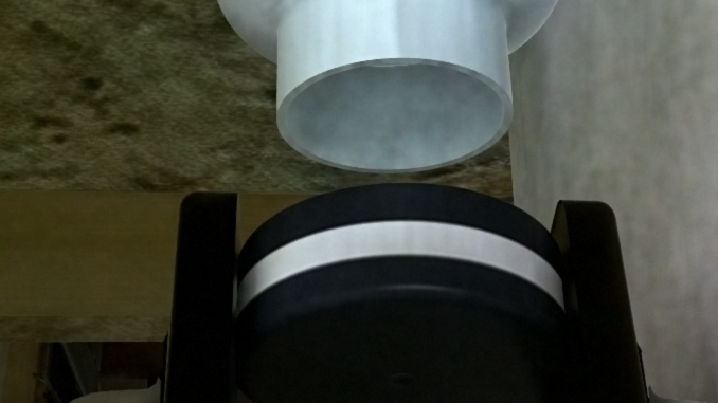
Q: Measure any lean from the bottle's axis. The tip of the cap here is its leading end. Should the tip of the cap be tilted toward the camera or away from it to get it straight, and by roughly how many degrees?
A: Toward the camera, 8°
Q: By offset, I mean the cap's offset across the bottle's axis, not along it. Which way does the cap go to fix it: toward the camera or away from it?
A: Away from the camera, 3.3 mm.
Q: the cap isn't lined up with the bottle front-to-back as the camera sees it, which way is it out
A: forward, toward the camera
